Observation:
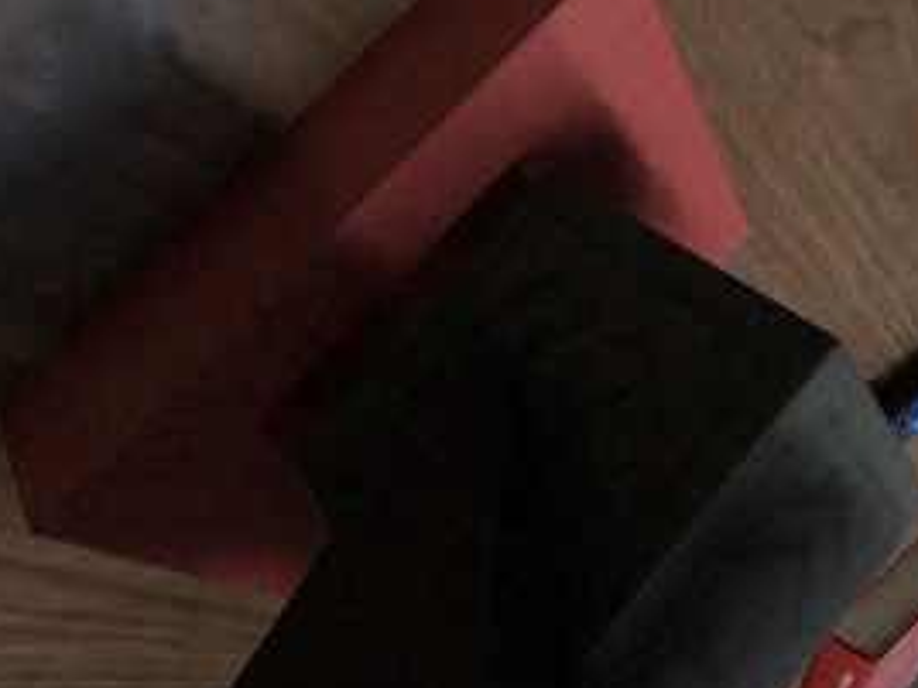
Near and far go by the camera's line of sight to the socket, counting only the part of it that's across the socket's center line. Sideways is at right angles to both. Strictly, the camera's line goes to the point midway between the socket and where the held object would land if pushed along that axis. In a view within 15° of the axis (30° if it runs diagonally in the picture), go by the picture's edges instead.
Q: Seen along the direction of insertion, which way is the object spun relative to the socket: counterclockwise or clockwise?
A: It's spun counterclockwise.
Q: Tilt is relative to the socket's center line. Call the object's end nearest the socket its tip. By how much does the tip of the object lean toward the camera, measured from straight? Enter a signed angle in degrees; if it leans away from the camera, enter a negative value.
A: -7°
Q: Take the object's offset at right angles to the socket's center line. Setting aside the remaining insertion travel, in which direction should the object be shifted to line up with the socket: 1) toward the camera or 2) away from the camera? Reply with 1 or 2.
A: 2
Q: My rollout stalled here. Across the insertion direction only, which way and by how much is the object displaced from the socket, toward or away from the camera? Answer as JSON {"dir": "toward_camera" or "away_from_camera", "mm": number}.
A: {"dir": "toward_camera", "mm": 5.7}
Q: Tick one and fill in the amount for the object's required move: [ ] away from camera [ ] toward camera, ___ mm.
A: Away from camera, 5.7 mm
